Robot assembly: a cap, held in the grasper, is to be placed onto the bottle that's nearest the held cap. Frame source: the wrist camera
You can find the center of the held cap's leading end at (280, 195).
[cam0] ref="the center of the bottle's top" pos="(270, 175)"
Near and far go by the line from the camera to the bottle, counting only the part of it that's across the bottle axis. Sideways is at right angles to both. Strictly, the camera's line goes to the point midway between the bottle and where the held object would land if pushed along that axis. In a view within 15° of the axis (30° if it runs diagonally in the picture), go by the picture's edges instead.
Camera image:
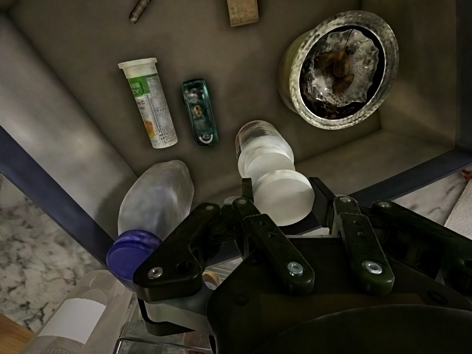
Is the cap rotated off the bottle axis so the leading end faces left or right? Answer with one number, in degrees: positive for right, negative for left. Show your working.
Leading end at (280, 195)
10 mm back along its center line: (282, 203)
If it were straight, that would be at (283, 202)
The difference has a component of 1.0 px left
At about 1.4 px/mm, that's 1.0 / 1.4 = 0.7 mm
Its back end leans asin(0.7 / 10) = 4° that way, so its leading end points right
Answer: 4

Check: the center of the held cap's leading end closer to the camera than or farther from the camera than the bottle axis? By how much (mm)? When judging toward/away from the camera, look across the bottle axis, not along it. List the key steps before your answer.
Leading end at (280, 195), bottle at (270, 175)
Gap along the axis ≈ 17.6 mm
Pushed straight on, it lands at (275, 184)
Its miss has a component of 9.5 px farther from the camera
Scale that way ≈ 1.05 px/mm
Offset = 9.5 / 1.05 = 9.0 mm
Answer: 9.0 mm farther
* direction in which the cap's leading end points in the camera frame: [0.00, -0.56, 0.83]
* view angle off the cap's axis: 40°
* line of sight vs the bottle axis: 28°
